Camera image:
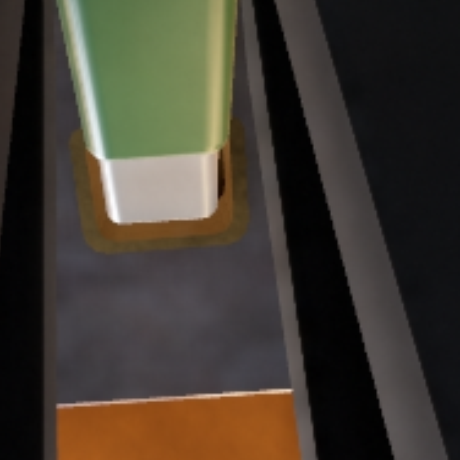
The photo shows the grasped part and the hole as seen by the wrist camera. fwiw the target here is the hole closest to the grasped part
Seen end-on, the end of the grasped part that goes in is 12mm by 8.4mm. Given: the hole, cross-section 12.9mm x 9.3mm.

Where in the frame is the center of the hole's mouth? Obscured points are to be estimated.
[161, 185]
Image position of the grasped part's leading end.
[160, 187]
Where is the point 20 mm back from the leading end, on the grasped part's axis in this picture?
[153, 99]
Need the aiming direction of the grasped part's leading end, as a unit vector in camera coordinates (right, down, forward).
[0.12, 0.50, 0.86]
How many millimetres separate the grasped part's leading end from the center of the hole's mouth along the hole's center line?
Hard to tell from nearly end-on: probably 0 to 14 mm. A side view would settle it.
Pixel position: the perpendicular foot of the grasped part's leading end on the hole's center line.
[161, 188]
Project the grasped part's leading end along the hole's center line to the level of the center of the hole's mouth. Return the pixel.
[160, 184]
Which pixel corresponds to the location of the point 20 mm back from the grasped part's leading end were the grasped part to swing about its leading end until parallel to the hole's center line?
[158, 214]
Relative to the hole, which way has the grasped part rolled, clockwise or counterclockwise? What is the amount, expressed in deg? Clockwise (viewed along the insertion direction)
Clockwise, 1°
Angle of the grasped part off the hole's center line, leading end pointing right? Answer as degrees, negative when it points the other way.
1
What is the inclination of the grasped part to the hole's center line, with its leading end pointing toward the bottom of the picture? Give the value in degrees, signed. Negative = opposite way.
26
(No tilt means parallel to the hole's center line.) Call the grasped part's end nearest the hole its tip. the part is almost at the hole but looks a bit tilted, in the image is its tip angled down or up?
its tip is angled down.
